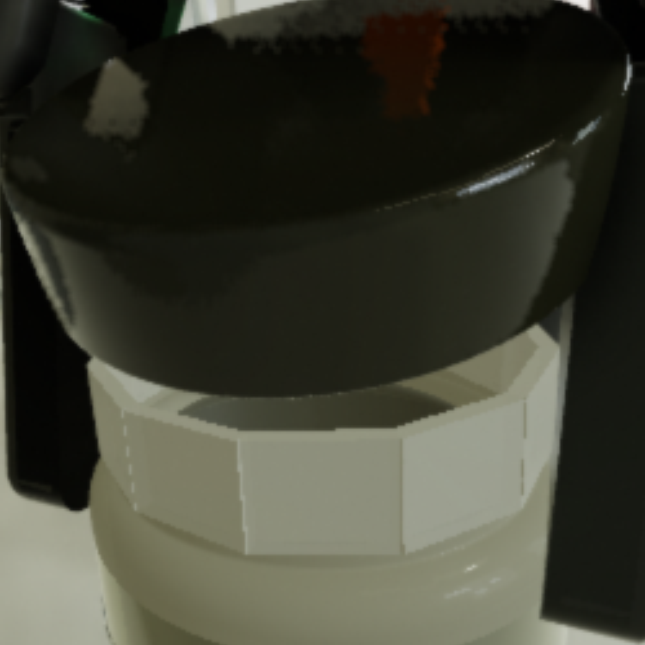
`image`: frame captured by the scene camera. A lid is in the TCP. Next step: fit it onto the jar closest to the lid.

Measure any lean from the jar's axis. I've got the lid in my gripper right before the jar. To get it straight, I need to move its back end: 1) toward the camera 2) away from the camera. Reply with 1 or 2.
2

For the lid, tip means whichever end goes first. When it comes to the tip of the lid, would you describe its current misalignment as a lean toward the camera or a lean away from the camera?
Away

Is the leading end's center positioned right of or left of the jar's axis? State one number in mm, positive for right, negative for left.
0.1

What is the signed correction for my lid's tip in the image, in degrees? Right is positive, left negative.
-5°

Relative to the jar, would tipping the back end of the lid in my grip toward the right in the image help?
Yes
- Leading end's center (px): (302, 213)
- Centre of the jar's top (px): (308, 335)
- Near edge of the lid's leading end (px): (323, 398)
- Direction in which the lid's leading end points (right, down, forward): [0.23, 0.80, 0.56]
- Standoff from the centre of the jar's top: 10.7 mm
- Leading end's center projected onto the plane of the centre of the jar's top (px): (308, 332)
